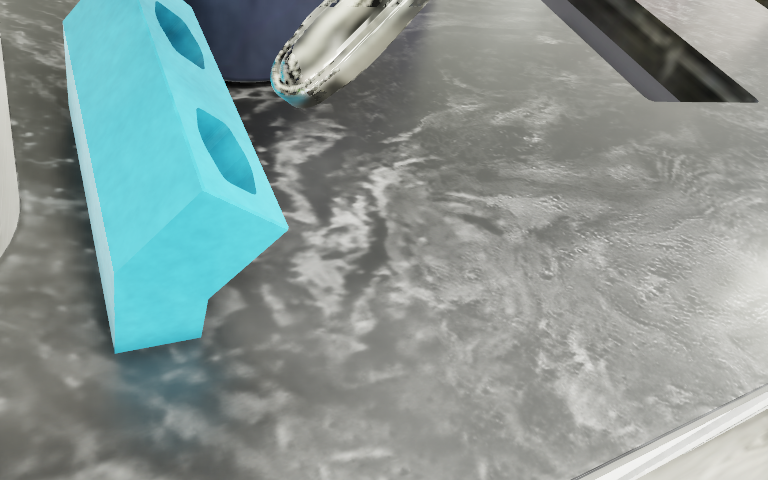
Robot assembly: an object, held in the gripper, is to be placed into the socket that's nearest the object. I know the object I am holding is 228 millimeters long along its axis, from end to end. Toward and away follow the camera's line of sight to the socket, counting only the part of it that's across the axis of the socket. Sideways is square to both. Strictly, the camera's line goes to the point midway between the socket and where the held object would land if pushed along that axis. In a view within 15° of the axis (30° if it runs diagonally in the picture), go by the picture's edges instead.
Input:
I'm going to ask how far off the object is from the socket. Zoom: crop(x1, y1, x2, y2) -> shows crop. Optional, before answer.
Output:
crop(120, 0, 460, 340)
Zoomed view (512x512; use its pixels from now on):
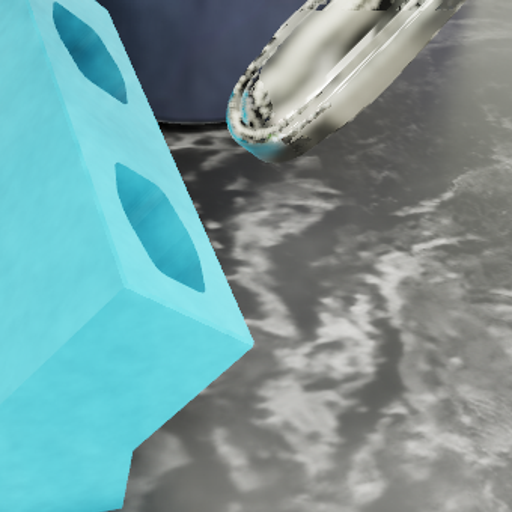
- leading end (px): (241, 142)
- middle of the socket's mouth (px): (159, 226)
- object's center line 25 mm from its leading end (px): (361, 29)
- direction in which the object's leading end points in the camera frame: [-0.76, 0.60, 0.26]
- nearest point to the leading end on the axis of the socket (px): (240, 148)
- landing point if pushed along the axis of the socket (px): (161, 218)
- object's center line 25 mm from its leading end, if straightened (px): (360, 28)
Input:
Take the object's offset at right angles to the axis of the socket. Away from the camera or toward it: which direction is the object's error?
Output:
Away from the camera.
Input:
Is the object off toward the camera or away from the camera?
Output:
away from the camera
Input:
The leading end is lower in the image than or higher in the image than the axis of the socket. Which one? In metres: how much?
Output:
higher, 0.0006 m
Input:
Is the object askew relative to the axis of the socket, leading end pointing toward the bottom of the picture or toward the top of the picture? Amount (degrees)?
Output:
up, 1°
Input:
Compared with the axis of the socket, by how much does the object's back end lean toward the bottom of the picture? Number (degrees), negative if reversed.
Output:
1
